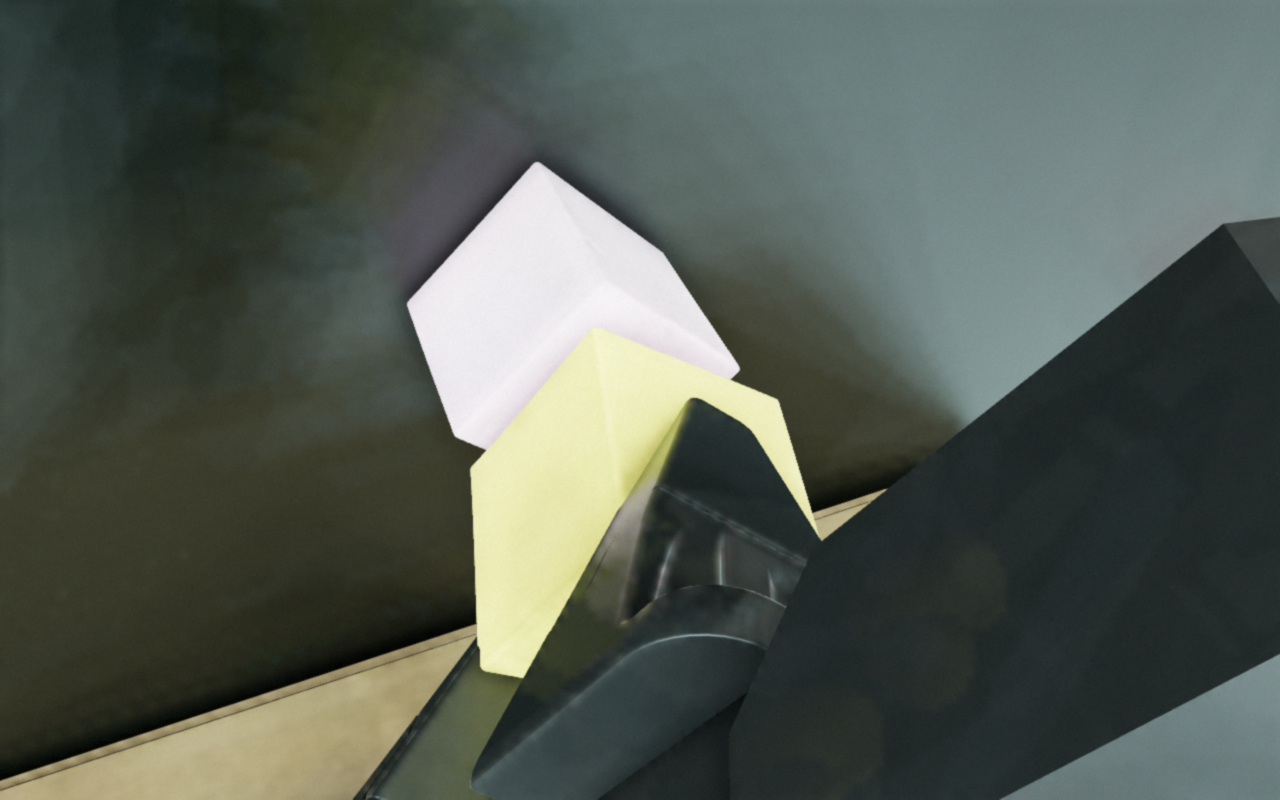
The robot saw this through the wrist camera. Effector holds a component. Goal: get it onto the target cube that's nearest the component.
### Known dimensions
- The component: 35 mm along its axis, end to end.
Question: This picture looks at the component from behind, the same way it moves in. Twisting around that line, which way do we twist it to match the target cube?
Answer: Clockwise.

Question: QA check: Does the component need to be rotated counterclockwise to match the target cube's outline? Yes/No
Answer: No

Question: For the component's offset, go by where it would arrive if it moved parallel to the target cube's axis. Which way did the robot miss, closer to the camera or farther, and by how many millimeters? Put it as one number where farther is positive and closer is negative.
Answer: -1.9 mm

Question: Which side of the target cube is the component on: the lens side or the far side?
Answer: the lens side

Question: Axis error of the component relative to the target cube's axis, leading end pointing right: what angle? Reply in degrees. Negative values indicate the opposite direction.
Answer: +13

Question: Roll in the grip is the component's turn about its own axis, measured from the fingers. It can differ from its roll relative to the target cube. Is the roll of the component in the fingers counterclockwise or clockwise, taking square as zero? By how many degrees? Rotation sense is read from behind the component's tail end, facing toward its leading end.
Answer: 0°
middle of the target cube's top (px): (603, 403)
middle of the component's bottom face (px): (622, 431)
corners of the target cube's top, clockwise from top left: (606, 279), (744, 370), (601, 503), (451, 438)
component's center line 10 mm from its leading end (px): (631, 483)
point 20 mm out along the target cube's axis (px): (649, 492)
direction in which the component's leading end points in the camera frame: [-0.14, -0.74, 0.66]
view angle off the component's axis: 50°
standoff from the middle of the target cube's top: 0.0088 m
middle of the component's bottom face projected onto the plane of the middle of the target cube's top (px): (603, 394)
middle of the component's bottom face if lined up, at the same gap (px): (623, 440)
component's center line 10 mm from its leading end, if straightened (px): (646, 478)
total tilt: 14°
